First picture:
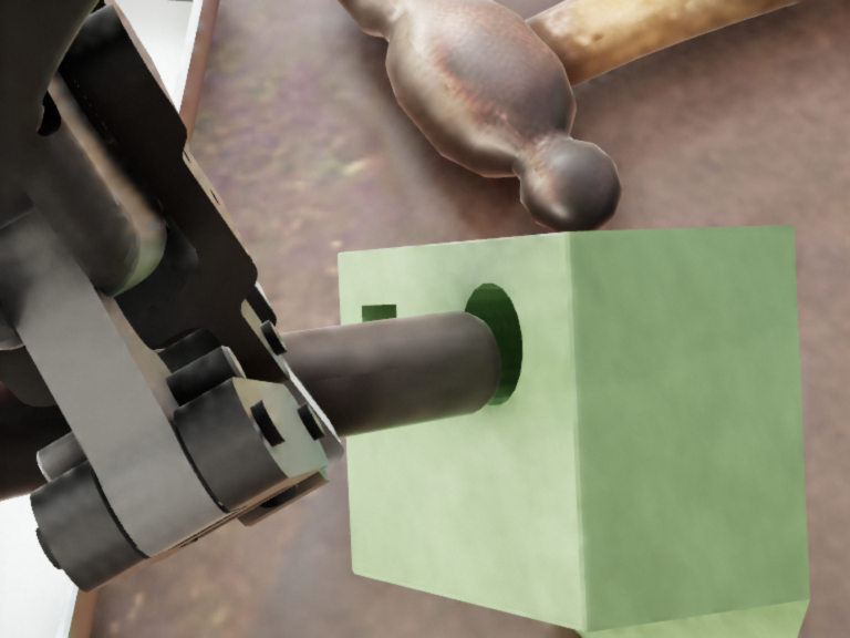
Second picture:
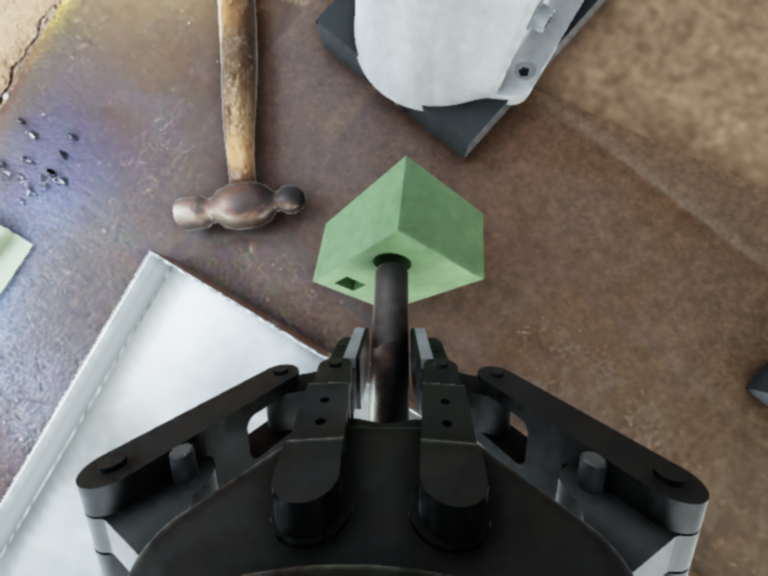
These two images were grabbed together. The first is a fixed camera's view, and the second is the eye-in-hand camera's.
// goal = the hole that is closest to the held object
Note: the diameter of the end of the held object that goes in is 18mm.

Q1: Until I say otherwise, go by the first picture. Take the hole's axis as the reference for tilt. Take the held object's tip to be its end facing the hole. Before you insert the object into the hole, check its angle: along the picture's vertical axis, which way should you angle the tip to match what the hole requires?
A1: Down

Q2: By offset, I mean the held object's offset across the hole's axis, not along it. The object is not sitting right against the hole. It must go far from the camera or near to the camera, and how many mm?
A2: Near to the camera, by 3 mm.

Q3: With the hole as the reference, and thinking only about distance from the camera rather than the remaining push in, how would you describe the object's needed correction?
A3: Closer to the camera

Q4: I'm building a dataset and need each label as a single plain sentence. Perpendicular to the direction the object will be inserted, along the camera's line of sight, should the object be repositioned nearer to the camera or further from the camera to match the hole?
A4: It should be repositioned nearer to the camera.

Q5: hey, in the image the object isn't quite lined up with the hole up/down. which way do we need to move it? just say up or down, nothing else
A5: up

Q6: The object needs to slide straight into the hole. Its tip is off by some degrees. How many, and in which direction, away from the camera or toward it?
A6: 2.1 degrees, away from the camera.

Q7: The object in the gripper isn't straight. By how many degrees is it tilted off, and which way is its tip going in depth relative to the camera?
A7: 2.1°, tip away from the camera

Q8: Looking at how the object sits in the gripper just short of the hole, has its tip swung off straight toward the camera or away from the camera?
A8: Its tip has swung 2.1° away from the camera.
